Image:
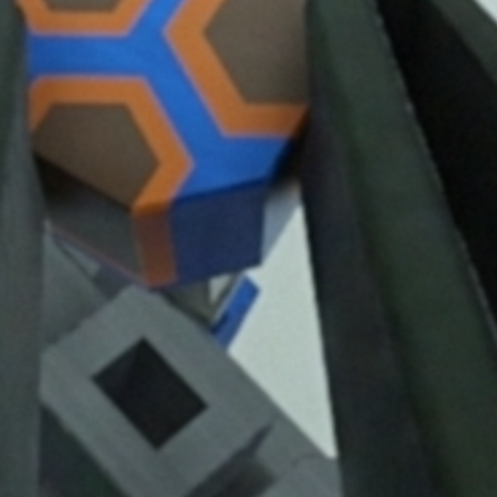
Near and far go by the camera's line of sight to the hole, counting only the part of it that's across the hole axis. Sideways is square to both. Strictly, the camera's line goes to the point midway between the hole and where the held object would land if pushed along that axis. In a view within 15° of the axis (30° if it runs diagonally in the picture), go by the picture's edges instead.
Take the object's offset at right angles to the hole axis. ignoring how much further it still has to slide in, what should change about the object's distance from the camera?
make it farther

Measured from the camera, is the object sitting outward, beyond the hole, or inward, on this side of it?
Inward

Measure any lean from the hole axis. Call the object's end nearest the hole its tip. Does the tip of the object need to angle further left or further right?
Further left

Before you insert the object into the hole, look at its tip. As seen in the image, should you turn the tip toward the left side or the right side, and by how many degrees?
The left side, 7 degrees

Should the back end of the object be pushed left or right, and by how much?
Right, 7°

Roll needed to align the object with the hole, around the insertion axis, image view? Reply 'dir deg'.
cw 15

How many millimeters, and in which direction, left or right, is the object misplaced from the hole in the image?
1 mm, left

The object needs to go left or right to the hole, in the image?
Right

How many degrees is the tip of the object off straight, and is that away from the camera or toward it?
19°, away from the camera

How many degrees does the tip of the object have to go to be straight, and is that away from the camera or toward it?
19°, toward the camera

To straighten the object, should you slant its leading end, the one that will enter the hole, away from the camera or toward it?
toward

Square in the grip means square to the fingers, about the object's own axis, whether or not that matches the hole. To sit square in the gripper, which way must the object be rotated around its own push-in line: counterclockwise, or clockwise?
It must be rotated counterclockwise, by 35 degrees.
